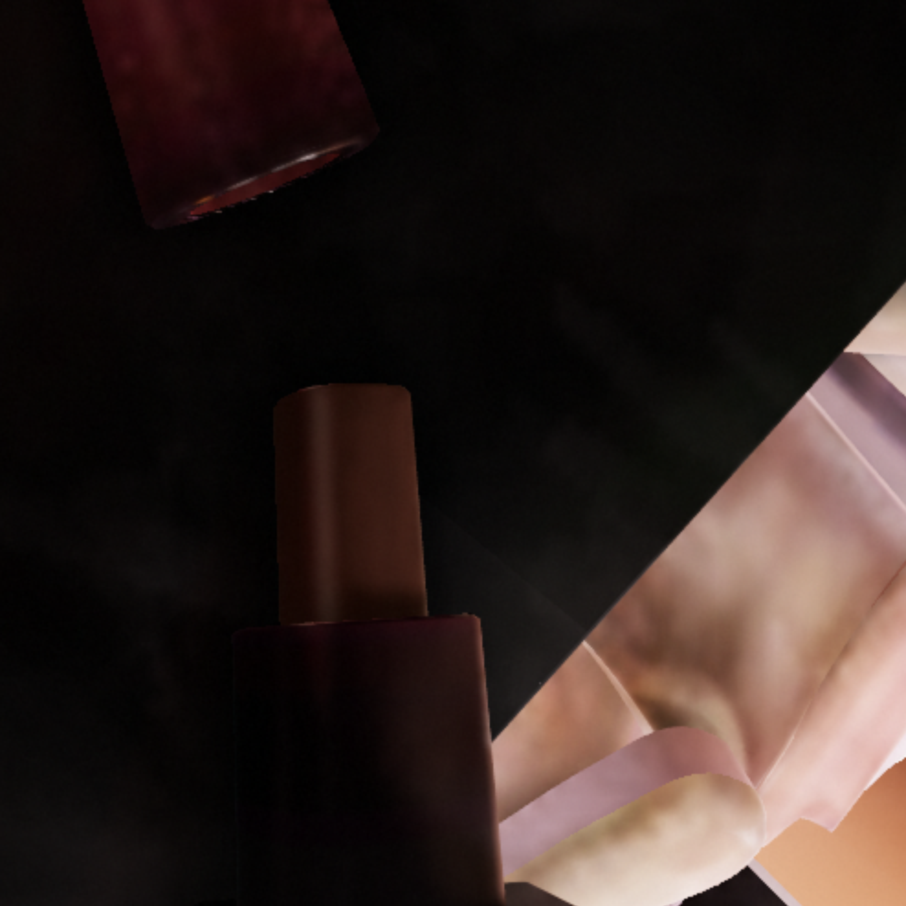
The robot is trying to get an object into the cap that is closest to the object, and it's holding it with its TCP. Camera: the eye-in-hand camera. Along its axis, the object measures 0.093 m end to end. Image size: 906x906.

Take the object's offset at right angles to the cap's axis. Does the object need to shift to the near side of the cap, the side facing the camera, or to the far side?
near

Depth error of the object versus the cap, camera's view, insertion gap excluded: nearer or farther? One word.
farther

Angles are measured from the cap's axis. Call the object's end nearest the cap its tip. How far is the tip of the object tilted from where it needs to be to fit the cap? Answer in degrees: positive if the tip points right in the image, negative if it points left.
+15.1°

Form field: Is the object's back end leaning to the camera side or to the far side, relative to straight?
The back end leans 17.0° to the camera side.

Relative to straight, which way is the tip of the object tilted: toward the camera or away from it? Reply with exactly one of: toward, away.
away
